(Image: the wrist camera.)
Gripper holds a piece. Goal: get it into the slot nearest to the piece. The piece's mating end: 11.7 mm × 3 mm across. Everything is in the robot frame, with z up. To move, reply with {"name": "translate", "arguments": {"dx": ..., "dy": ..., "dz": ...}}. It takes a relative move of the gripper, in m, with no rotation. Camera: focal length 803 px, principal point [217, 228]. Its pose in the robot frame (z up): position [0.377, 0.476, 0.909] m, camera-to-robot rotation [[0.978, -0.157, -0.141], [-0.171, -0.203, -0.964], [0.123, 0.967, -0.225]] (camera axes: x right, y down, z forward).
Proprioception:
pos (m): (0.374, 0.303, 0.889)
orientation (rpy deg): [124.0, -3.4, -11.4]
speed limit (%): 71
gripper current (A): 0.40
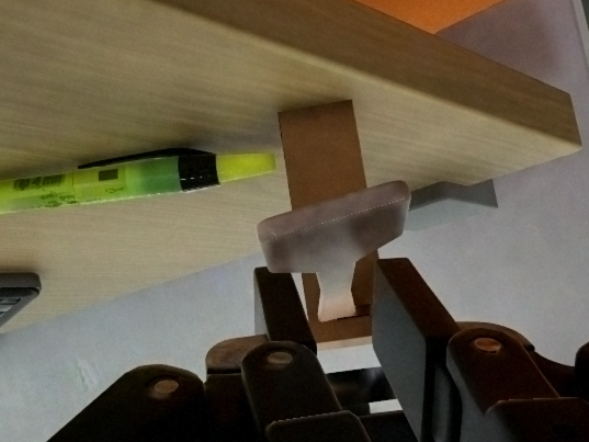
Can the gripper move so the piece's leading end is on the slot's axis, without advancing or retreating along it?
{"name": "translate", "arguments": {"dx": 0.005, "dy": 0.000, "dz": 0.000}}
